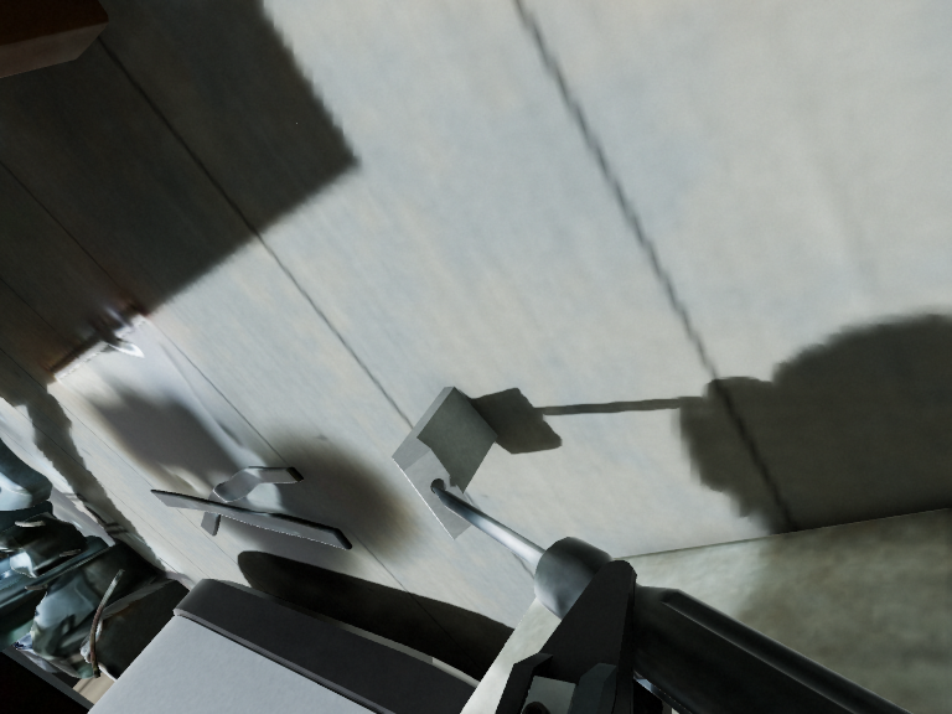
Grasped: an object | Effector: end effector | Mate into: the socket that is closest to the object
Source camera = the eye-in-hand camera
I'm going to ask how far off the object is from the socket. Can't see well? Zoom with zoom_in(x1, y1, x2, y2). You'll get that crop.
zoom_in(360, 410, 490, 540)
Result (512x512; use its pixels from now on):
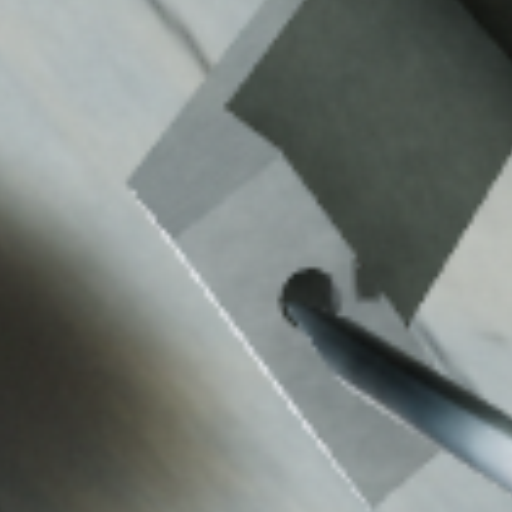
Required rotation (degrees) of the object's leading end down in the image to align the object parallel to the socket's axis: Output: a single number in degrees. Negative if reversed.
+4
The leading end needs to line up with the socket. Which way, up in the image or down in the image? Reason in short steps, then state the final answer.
Leading end at (302, 321), socket at (311, 300)
Gap along the axis ≈ 3.5 mm
Pushed straight in, it lands at (294, 313)
Its miss has a component of 12.0 px down in the image
Scale that way ≈ 9.35 px/mm
Offset = 12.0 / 9.35 = 1.3 mm
Answer: Up
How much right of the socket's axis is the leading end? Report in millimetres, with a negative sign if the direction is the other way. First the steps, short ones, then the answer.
Leading end at (302, 321), socket at (311, 300)
Gap along the axis ≈ 3.5 mm
Pushed straight in, it lands at (294, 313)
Its miss has a component of 16.2 px left
Scale that way ≈ 9.16 px/mm
Offset = 16.2 / 9.16 = 1.8 mm
Answer: -1.8
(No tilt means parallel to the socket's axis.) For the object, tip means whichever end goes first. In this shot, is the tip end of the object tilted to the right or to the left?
It's tilted to the left.
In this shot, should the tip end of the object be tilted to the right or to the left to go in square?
It should be tilted to the right.
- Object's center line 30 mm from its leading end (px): (444, 413)
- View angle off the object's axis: 32 degrees
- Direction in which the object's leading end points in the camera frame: [-0.51, -0.07, 0.86]
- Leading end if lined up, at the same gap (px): (318, 307)
